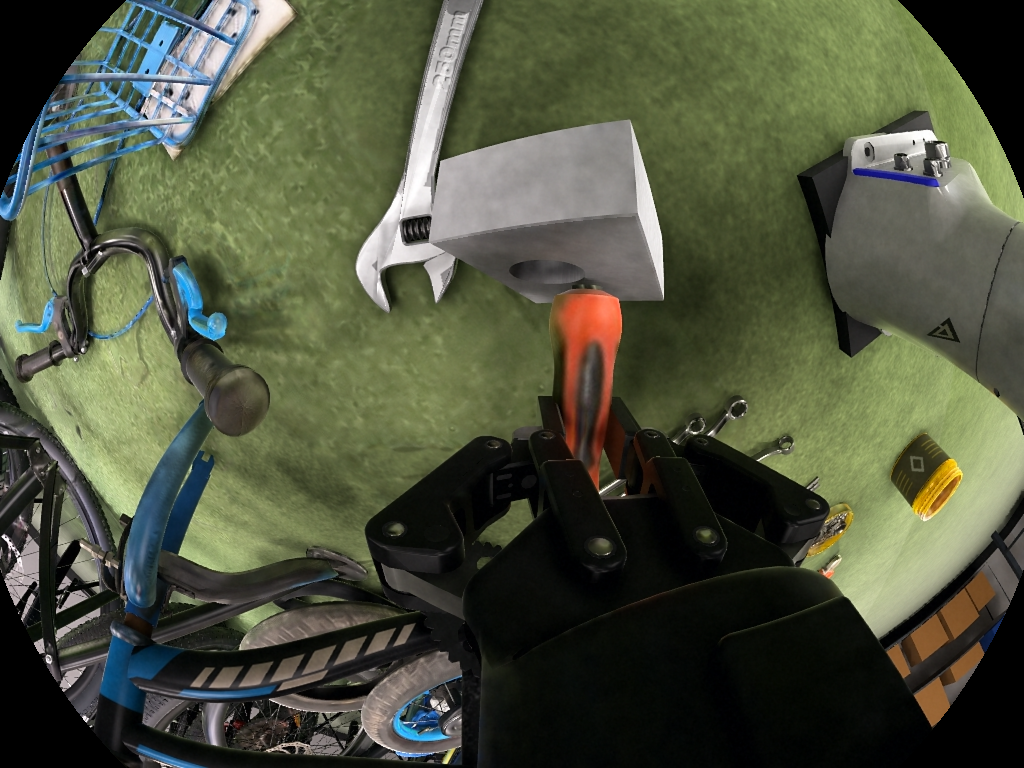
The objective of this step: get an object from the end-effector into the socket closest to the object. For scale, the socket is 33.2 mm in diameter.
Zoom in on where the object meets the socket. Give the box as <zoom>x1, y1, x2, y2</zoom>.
<zoom>370, 220, 680, 530</zoom>
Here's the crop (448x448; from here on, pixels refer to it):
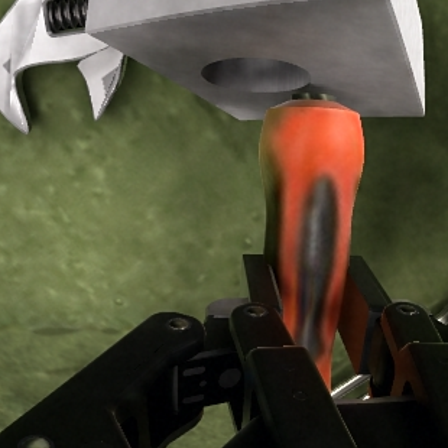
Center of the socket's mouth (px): (256, 76)
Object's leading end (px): (313, 96)
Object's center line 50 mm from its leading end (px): (306, 259)
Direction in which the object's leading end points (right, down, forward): [0.03, -0.99, -0.13]
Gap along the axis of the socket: 4 mm
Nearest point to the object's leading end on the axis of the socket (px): (255, 90)
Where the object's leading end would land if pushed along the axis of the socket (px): (313, 82)
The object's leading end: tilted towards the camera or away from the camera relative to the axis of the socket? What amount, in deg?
Towards, 8°
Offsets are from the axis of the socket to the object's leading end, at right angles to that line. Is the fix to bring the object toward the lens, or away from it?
Toward the lens, 4 mm.
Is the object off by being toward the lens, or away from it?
Away from the lens, 4 mm.
